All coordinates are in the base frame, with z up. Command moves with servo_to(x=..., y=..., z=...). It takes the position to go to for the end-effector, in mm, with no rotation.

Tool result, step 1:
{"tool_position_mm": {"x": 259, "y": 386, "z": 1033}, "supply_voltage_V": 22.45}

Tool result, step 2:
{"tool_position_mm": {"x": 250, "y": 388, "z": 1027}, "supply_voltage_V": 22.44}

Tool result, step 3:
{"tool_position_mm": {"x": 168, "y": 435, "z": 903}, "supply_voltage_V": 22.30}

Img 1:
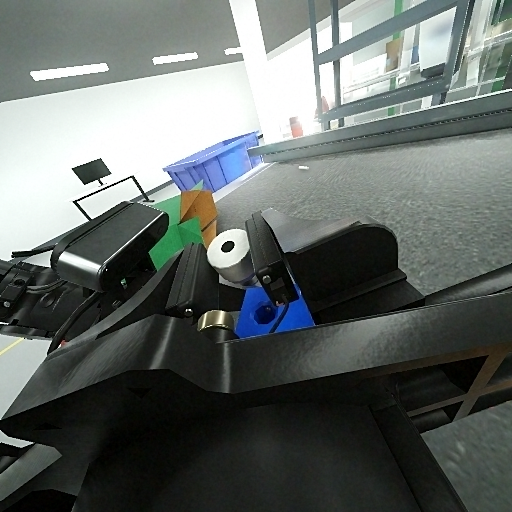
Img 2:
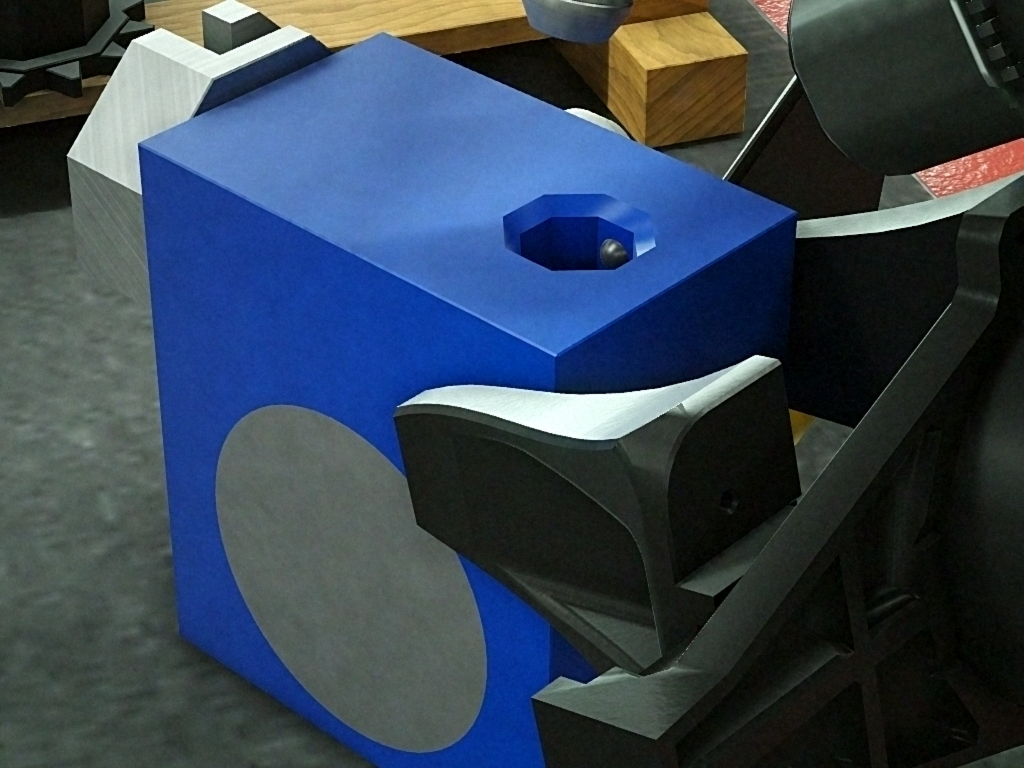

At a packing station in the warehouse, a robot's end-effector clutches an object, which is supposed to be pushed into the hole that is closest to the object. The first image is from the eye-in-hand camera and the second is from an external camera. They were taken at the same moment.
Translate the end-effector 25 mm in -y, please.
servo_to(x=168, y=410, z=903)
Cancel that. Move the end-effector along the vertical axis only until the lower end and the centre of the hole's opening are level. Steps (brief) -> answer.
Now at {"x": 168, "y": 435, "z": 903}
Move by {"x": 0, "y": 0, "z": -33}
x: 168 + 0 = 168
y: 435 + 0 = 435
z: 903 - 33 = 870
So: servo_to(x=168, y=435, z=870)
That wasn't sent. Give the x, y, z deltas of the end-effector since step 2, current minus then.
{"x": -82, "y": 47, "z": -124}
